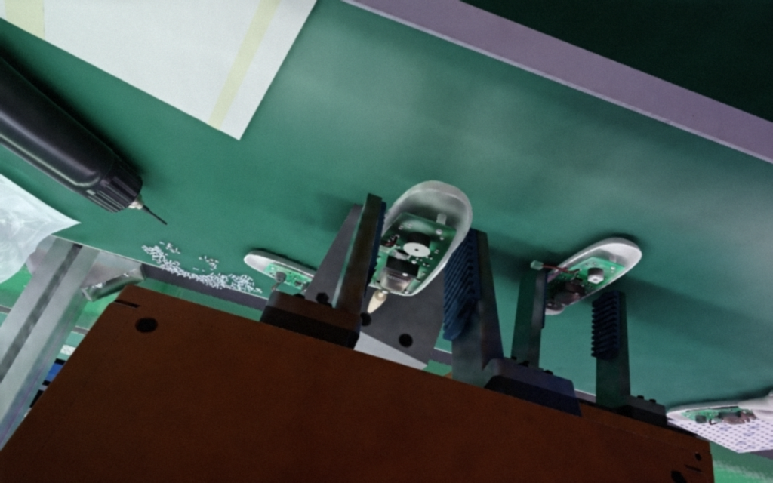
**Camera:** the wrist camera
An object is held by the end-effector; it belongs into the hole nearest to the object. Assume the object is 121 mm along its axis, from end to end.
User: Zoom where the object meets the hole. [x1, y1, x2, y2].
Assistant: [310, 260, 410, 360]
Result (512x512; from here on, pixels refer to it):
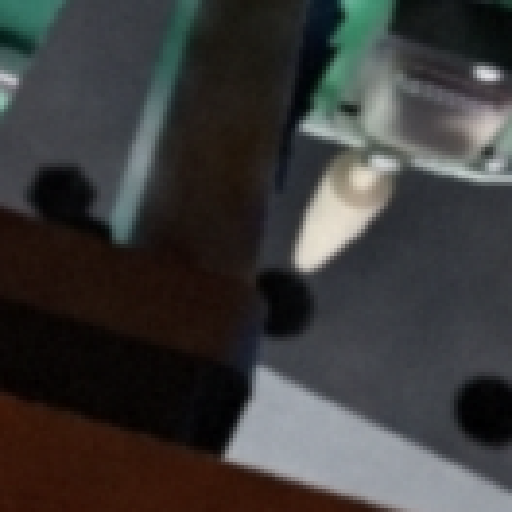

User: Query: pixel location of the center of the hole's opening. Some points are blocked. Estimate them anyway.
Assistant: (276, 303)

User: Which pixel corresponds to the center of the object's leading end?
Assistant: (306, 259)

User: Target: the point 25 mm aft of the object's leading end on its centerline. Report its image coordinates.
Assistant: (362, 177)

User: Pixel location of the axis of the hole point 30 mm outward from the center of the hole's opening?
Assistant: (339, 209)

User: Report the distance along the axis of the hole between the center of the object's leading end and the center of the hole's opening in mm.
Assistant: 10.3 mm

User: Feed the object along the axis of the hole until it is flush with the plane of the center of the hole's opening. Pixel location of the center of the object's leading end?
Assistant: (285, 290)

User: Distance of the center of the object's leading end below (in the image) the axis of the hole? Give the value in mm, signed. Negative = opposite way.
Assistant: -1.7

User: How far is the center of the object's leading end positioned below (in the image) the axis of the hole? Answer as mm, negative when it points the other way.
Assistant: -1.7

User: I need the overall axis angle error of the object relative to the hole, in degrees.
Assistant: 0°
